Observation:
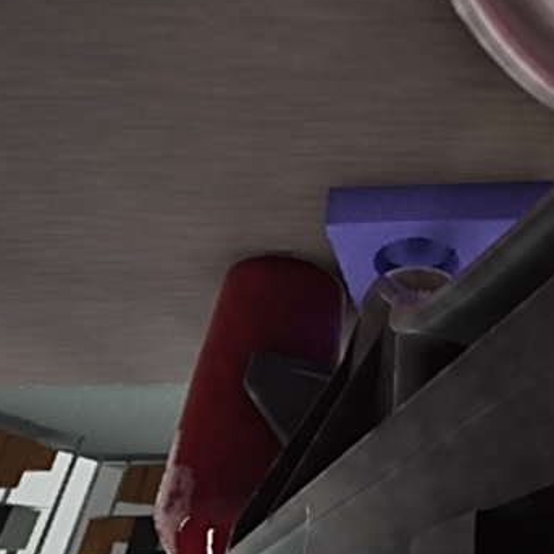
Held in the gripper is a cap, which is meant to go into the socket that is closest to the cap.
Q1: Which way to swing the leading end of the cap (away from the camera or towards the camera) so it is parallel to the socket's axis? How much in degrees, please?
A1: Towards, 8°
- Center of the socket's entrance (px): [416, 264]
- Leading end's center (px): [416, 295]
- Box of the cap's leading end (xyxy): [371, 265, 460, 321]
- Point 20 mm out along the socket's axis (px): [416, 314]
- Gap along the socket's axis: 13.1 mm
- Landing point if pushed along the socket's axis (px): [416, 263]
